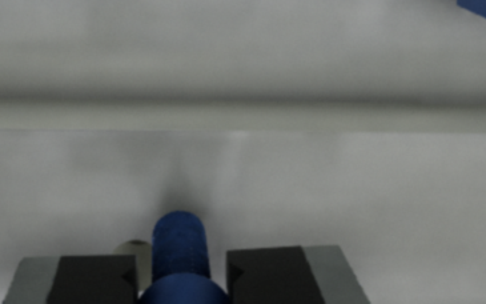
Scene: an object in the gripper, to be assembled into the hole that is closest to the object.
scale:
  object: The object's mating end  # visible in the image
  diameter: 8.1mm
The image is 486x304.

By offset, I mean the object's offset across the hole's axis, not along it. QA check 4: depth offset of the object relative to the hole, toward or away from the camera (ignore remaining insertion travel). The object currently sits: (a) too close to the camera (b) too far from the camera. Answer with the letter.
a

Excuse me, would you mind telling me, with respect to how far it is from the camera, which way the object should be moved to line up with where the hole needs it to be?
Farther from the camera

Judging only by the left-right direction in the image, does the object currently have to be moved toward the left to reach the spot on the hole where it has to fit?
Yes

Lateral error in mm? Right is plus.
6.7 mm

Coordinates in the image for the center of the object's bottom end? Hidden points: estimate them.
[178, 233]

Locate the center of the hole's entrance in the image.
[135, 266]

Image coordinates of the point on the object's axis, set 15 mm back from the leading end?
[182, 293]

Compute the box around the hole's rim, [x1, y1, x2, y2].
[108, 241, 163, 291]

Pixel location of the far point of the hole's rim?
[135, 291]

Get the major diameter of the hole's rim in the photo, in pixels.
55 px

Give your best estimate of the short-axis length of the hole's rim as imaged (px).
50 px

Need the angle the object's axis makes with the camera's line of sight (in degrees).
30°

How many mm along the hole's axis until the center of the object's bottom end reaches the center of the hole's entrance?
2.9 mm

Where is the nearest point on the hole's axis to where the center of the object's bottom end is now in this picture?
[135, 277]

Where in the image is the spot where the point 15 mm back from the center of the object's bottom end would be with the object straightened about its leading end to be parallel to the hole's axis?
[181, 294]

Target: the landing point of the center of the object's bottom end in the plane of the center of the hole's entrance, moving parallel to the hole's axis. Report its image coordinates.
[178, 223]
